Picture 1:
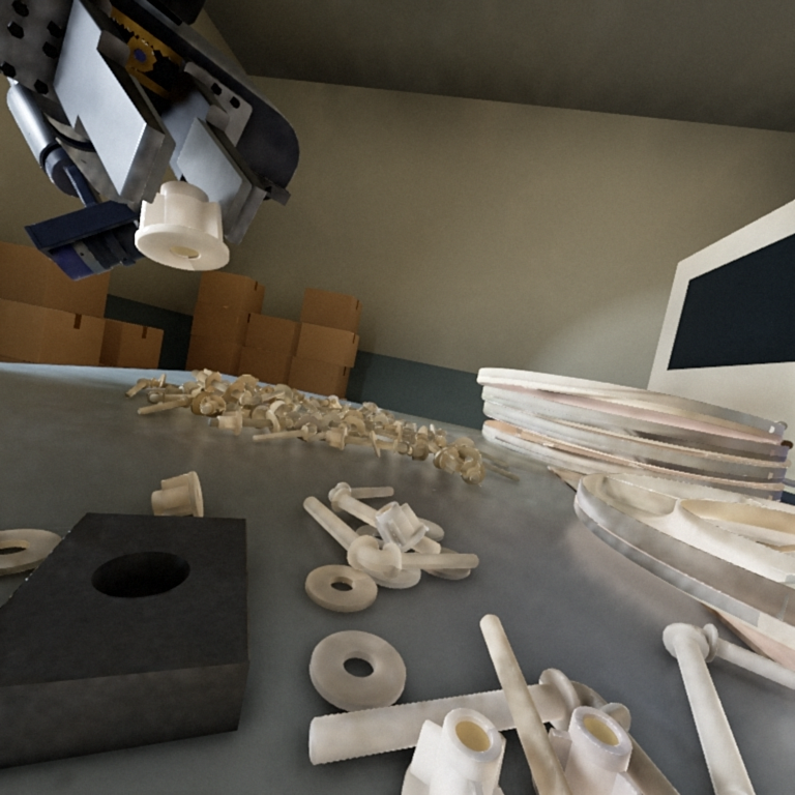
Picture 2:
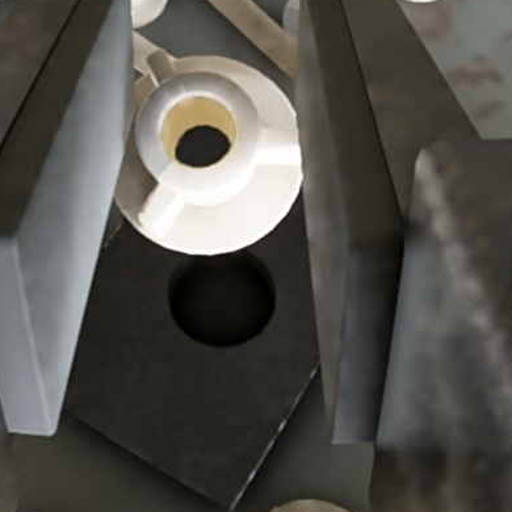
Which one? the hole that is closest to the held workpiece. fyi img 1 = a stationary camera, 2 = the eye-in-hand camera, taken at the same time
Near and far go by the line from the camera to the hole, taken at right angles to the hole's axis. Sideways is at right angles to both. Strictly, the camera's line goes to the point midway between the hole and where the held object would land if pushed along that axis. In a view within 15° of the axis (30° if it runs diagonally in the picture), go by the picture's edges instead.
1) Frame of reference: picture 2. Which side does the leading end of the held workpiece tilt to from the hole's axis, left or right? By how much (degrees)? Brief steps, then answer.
Leading end at (204, 155)
10 mm back along its center line: (201, 143)
If it were straight, that would be at (200, 118)
The difference has a component of 1.6 px right
At about 9.11 px/mm, that's 1.6 / 9.11 = 0.2 mm
Its top leans asin(0.2 / 10) = 1° that way, so its leading end points left
Answer: left, 1 deg
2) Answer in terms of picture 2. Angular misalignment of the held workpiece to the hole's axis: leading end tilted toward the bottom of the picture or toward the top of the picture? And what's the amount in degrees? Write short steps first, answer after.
Leading end at (204, 155)
10 mm back along its center line: (201, 143)
If it were straight, that would be at (200, 118)
The difference has a component of 23.5 px toward the bottom of the picture
At about 8.18 px/mm, that's 23.5 / 8.18 = 2.9 mm
Its top leans asin(2.9 / 10) = 17° that way, so its leading end points toward the top of the picture
Answer: up, 17 deg
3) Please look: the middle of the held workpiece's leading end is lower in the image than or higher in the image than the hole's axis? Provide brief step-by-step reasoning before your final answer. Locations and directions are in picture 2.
Leading end at (204, 155), hole at (221, 294)
Gap along the axis ≈ 94.6 mm
Pushed straight in, it lands at (221, 326)
Its miss has a component of 32.0 px toward the bottom of the picture
Scale that way ≈ 4.24 px/mm
Offset = 32.0 / 4.24 = 7.5 mm
Answer: lower
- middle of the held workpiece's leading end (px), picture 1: (184, 253)
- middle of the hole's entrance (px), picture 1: (143, 572)
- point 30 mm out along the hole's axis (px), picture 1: (160, 474)
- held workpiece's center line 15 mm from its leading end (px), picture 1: (185, 205)
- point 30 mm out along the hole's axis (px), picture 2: (217, 255)
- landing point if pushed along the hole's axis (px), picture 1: (133, 561)
